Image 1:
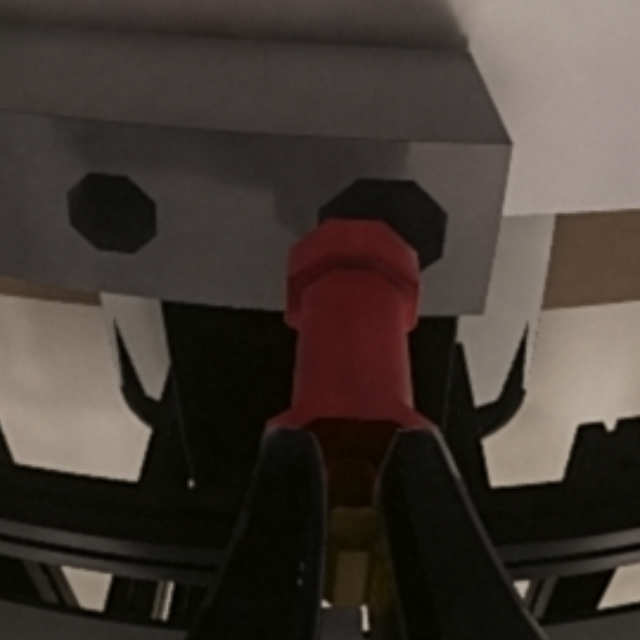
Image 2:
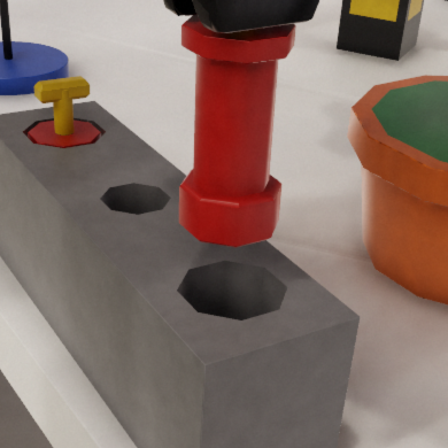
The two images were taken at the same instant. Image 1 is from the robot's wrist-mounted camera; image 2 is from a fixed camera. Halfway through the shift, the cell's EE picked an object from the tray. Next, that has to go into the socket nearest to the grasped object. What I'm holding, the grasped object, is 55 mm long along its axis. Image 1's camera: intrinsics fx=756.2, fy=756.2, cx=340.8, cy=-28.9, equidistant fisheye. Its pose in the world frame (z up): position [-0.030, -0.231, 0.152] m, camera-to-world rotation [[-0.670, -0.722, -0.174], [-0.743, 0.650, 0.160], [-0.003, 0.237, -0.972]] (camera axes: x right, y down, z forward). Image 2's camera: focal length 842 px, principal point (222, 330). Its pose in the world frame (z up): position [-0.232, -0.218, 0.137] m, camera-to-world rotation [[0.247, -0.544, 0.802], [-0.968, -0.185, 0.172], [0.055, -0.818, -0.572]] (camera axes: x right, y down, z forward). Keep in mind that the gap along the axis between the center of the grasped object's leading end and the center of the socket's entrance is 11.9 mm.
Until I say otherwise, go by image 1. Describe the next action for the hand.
Shift the object 5.0 mm to the right and 1.9 mm further from the camera. Then push it straight in.
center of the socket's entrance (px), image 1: (381, 234)
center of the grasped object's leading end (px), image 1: (351, 267)
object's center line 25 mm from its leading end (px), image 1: (351, 381)
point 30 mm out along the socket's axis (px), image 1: (391, 354)
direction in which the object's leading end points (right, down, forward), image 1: [0.01, -0.24, 0.97]
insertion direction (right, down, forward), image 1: [0.00, -0.24, 0.97]
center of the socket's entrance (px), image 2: (232, 288)
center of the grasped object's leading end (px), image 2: (228, 225)
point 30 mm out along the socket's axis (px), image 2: (242, 152)
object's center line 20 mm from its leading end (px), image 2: (233, 131)
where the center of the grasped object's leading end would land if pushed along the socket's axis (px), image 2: (225, 275)
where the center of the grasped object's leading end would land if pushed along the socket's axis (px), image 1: (351, 226)
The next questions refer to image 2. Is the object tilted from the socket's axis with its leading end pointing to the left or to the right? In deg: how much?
0.7° right
